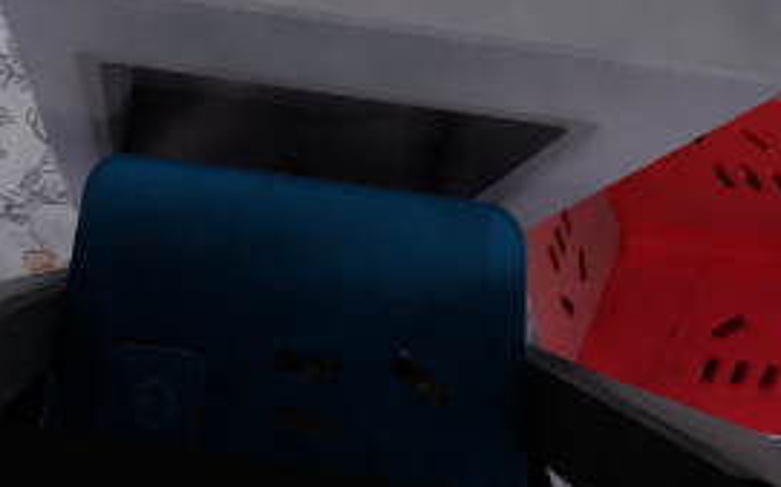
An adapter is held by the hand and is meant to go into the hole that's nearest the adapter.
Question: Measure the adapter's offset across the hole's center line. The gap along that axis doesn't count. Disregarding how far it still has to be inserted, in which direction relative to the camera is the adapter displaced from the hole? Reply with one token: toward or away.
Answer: away
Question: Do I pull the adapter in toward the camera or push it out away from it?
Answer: Pull it in toward the camera, 2.7 mm.
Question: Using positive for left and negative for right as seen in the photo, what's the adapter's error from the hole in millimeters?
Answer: +0.9 mm
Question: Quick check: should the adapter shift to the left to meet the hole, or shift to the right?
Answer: It should shift to the right.
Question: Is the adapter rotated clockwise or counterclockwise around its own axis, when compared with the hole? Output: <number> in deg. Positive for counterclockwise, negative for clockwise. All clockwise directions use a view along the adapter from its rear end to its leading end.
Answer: +3.3
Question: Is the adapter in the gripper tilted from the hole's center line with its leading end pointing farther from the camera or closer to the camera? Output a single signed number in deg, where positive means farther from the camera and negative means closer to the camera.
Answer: -7.7
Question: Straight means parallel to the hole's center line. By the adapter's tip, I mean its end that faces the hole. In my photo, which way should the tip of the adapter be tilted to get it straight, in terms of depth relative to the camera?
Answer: Away from the camera
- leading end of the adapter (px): (292, 196)
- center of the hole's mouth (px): (300, 156)
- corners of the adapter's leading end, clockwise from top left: (101, 147), (517, 204), (426, 231), (140, 191)
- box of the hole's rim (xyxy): [98, 60, 572, 223]
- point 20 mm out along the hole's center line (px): (290, 283)
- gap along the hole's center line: 6.0 mm
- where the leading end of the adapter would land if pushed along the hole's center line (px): (295, 160)
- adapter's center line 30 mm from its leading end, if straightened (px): (274, 398)
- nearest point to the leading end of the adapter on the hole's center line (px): (297, 193)
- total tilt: 7.7°
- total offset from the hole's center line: 2.8 mm
